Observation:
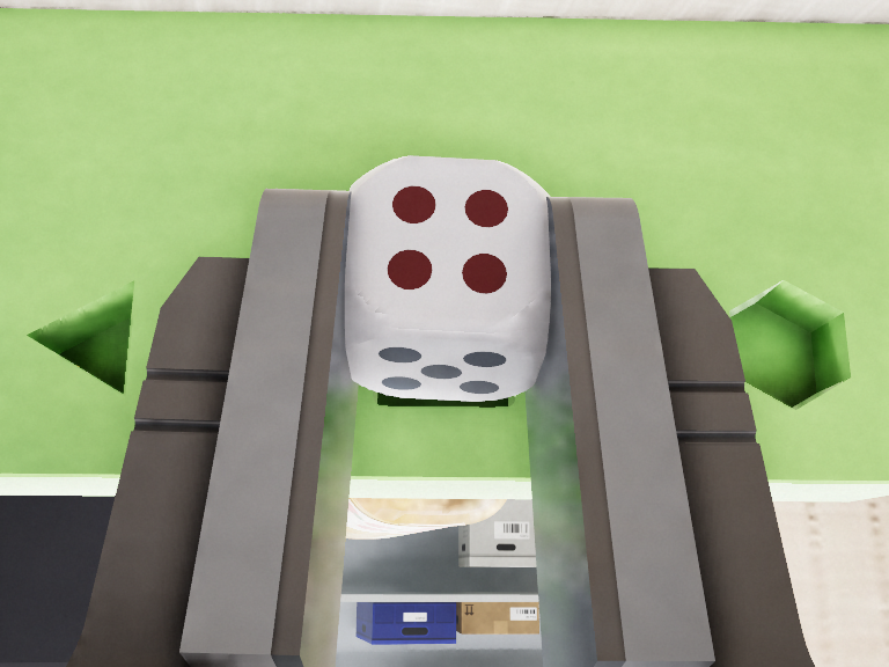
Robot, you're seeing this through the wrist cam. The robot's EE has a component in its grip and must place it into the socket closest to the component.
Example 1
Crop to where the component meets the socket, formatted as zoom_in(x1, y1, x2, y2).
zoom_in(300, 150, 660, 510)
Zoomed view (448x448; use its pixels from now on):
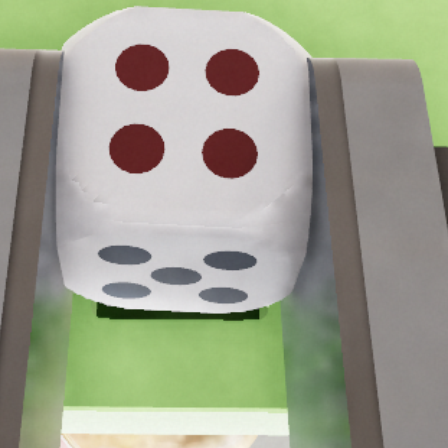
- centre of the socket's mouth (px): (180, 236)
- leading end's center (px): (178, 215)
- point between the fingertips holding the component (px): (181, 221)
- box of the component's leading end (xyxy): [65, 120, 287, 317]
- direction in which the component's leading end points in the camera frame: [-0.03, 0.38, 0.92]
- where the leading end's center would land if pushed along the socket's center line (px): (173, 283)
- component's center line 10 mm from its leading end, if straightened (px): (181, 175)
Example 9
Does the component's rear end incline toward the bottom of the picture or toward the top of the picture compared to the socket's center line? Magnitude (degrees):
8 degrees up
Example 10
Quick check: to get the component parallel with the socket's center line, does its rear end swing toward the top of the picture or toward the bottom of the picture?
down
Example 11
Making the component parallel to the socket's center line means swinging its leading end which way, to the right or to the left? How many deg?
0 degrees
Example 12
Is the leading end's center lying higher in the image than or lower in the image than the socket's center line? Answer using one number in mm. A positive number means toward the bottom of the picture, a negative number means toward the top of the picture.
4.8
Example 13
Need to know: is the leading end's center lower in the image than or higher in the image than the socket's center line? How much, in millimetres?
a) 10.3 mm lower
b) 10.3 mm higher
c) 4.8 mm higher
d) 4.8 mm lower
d
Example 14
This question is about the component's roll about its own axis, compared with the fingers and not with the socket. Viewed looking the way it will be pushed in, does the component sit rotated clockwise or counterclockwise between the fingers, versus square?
clockwise
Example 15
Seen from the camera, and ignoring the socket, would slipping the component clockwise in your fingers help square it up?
No
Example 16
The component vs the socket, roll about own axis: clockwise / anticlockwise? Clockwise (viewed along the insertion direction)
clockwise
